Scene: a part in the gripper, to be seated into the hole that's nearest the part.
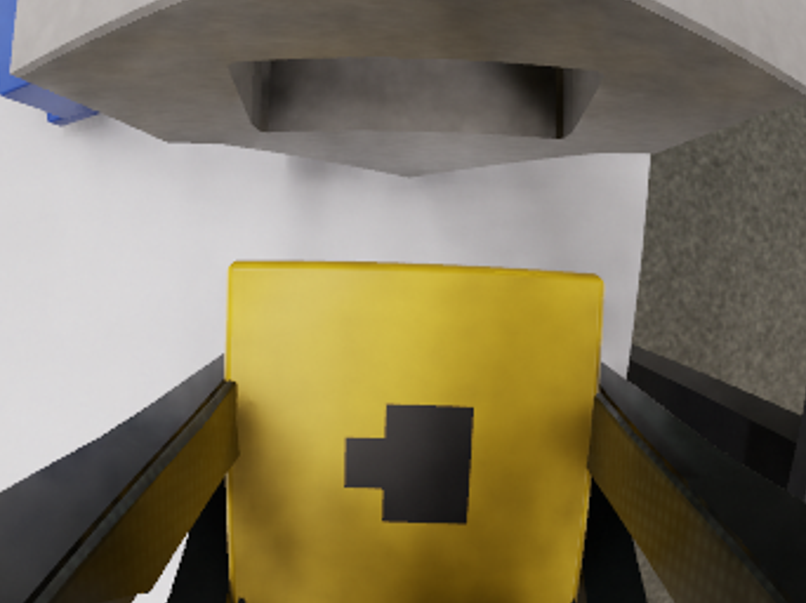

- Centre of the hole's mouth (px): x=414, y=102
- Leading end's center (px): x=413, y=272
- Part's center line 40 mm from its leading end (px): x=403, y=538
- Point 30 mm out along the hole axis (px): x=410, y=301
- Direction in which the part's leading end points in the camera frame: [0.03, -0.99, -0.16]
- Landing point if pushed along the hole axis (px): x=417, y=99
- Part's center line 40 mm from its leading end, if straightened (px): x=407, y=531
